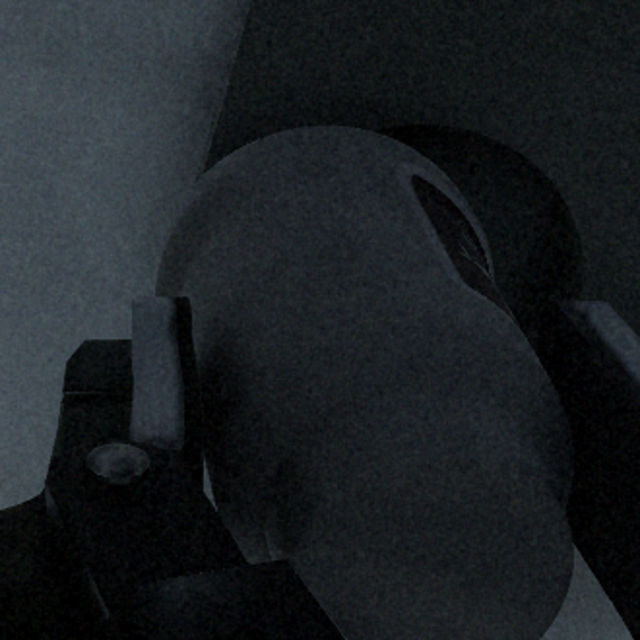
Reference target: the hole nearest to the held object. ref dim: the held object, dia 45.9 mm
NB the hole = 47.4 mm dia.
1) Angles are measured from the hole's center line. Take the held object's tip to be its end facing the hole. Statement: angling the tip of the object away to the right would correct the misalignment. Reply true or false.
true
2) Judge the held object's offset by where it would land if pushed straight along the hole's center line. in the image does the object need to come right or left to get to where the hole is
right
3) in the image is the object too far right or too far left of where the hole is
too far left
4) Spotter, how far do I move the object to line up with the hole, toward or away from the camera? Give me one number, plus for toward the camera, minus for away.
-7 mm
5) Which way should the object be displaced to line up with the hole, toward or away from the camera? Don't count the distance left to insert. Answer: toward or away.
away
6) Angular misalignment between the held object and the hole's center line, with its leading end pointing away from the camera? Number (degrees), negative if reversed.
1.3
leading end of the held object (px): [317, 282]
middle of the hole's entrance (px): [416, 277]
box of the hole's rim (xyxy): [256, 124, 581, 419]
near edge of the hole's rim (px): [402, 125]
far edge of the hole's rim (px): [429, 419]
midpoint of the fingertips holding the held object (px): [358, 369]
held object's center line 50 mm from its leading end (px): [382, 461]
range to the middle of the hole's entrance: 21.4 cm
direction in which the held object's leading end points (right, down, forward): [0.00, -0.30, 0.95]
